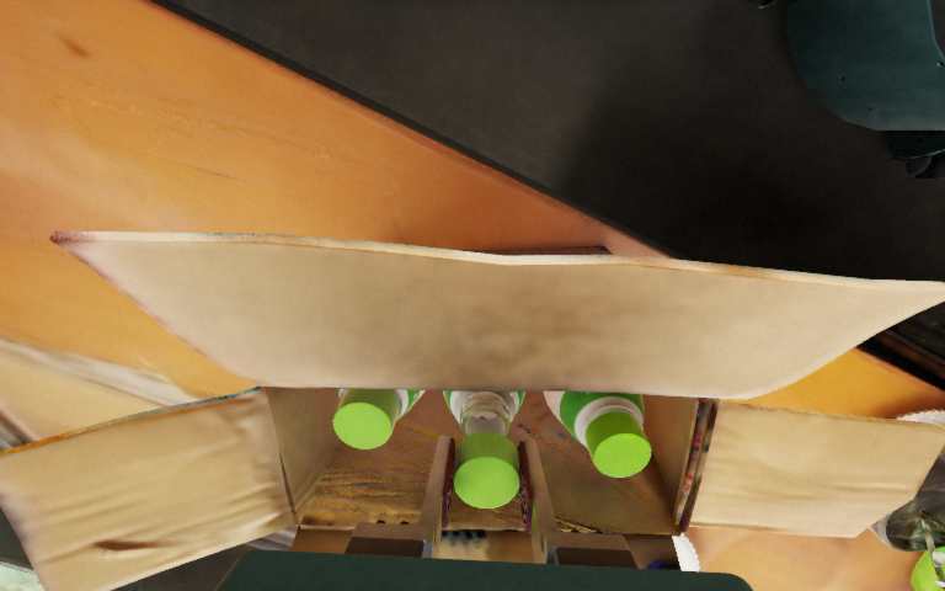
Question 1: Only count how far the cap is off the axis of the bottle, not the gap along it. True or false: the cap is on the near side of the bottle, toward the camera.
False

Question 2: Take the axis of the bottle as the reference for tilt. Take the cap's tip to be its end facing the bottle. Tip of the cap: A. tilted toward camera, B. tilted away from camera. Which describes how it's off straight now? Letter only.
B
